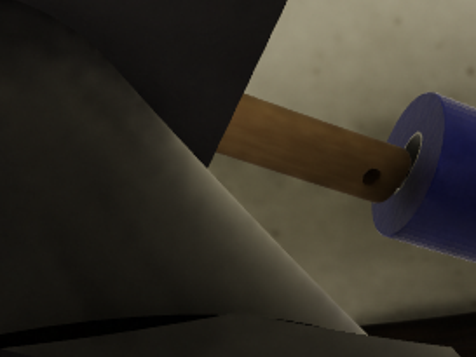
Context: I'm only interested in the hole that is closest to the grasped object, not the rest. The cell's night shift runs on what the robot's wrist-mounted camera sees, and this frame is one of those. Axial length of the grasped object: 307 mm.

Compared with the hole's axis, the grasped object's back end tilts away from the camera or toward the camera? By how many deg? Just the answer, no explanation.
19.4° toward

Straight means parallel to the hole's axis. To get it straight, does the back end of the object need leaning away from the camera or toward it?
Away from the camera
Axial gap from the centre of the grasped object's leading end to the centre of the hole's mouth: 3.1 mm
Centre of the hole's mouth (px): [405, 163]
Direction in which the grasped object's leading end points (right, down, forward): [0.83, 0.34, 0.44]
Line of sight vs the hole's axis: 68.0°
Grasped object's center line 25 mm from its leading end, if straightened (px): [329, 155]
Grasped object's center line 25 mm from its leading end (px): [340, 160]

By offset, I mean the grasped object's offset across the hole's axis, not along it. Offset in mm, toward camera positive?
5.9 mm

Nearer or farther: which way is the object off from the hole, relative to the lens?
Nearer
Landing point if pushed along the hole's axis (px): [406, 181]
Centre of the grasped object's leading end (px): [398, 178]
